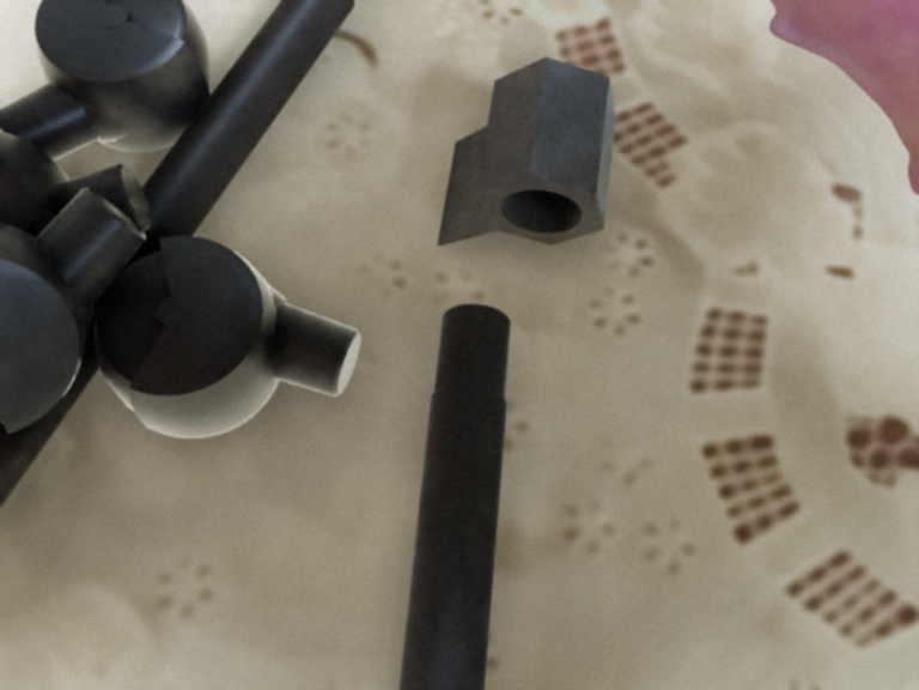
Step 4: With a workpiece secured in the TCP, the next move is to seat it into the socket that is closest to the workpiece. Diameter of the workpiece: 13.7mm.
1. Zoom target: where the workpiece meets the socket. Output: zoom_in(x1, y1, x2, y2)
zoom_in(240, 100, 720, 580)
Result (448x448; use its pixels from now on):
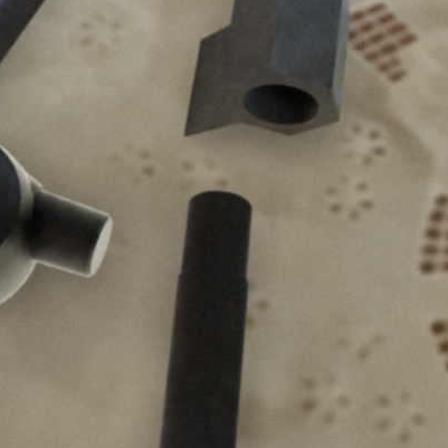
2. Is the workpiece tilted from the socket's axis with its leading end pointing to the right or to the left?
left
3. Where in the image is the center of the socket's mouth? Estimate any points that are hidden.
(280, 105)
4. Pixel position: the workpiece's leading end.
(220, 203)
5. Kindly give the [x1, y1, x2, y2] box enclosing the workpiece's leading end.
[188, 189, 252, 216]
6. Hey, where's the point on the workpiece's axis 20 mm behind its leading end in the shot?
(211, 298)
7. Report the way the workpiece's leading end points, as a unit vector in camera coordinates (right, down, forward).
[0.09, -0.92, 0.39]
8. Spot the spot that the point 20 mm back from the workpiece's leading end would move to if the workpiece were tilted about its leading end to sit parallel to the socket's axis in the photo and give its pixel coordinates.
(205, 297)
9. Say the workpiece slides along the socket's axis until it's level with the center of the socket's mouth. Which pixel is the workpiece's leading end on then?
(236, 99)
